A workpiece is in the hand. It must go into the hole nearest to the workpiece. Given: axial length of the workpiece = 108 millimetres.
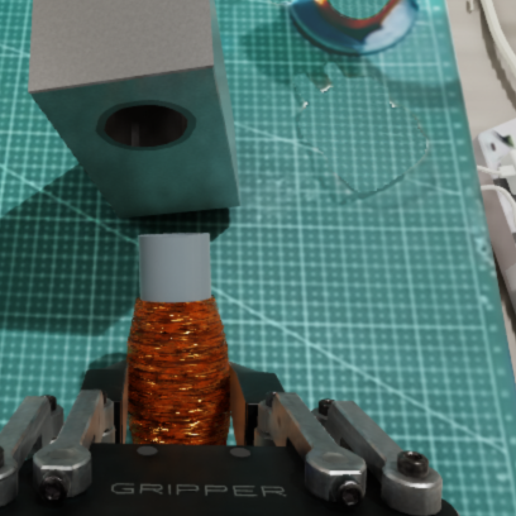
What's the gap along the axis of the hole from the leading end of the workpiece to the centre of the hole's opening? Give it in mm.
37.3 mm
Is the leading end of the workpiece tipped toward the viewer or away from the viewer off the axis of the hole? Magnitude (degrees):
21° toward
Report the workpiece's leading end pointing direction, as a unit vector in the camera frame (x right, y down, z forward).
[-0.03, -1.00, -0.02]
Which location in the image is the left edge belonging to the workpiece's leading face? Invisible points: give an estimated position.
(138, 235)
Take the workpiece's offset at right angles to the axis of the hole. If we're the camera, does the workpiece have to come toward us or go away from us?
toward us
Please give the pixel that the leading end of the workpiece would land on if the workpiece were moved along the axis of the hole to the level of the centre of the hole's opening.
(170, 139)
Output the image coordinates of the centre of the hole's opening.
(146, 127)
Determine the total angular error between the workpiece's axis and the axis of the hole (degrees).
21
